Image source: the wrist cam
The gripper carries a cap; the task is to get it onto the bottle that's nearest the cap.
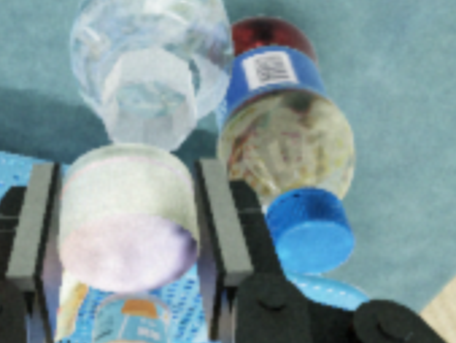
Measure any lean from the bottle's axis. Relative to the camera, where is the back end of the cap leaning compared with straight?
Away from the camera
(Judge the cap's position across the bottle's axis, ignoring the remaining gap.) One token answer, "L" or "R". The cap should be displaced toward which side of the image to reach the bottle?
R
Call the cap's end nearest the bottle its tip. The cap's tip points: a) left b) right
a
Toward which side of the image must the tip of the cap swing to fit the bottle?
Right
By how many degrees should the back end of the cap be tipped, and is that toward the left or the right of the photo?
5°, toward the left.
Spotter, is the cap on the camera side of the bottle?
No
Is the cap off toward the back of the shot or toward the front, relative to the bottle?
Toward the back
